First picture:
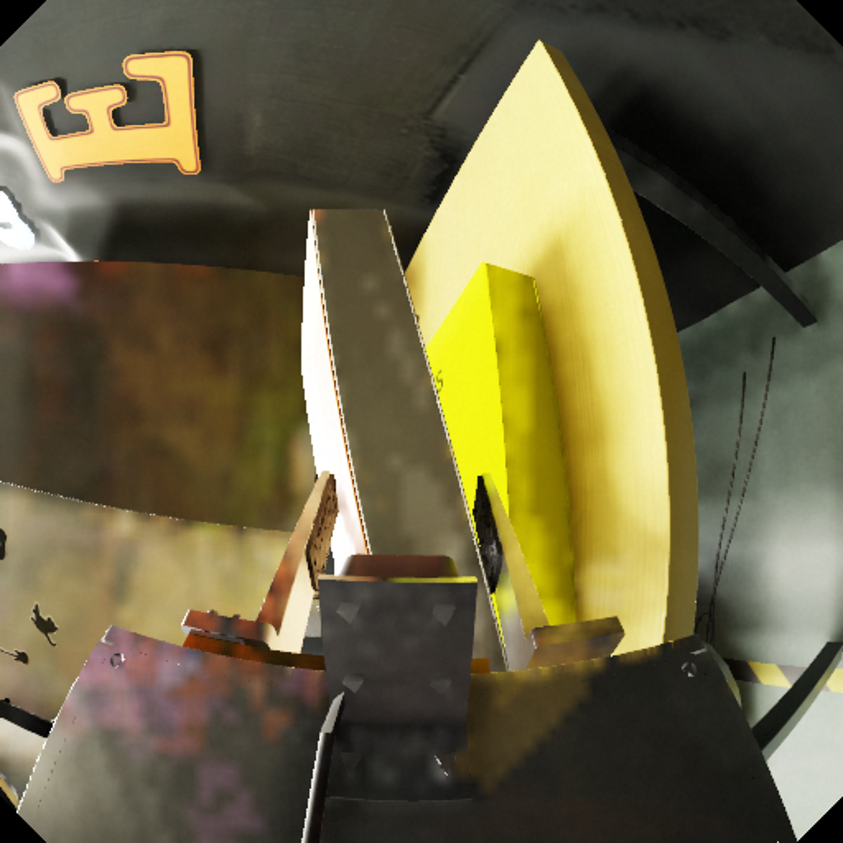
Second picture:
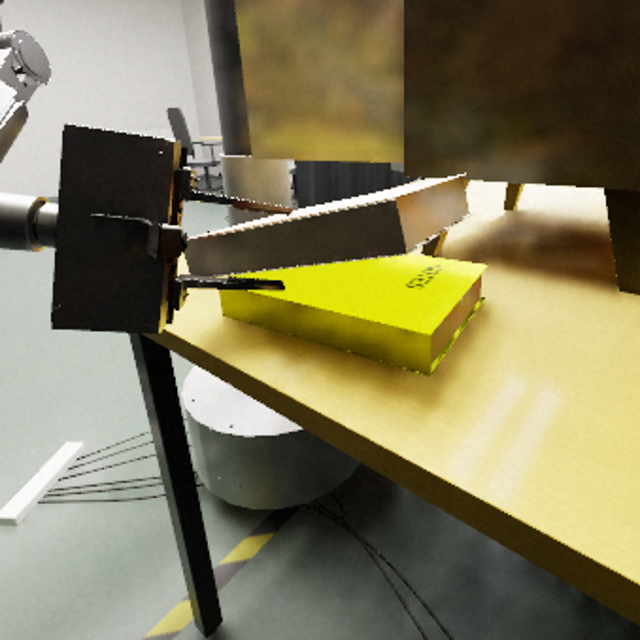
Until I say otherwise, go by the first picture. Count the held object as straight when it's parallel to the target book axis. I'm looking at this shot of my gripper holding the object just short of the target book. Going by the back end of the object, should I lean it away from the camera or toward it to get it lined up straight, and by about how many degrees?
Away from the camera, 2°

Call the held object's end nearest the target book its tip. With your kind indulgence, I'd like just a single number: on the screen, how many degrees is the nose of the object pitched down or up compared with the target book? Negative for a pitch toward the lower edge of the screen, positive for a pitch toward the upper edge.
+14°

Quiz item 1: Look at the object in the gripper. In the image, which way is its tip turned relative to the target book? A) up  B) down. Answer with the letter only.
A

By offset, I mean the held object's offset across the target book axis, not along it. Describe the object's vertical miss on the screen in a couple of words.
Too far up

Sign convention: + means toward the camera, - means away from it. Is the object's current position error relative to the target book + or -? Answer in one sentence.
The error is +.

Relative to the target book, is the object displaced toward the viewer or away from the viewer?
Toward the viewer
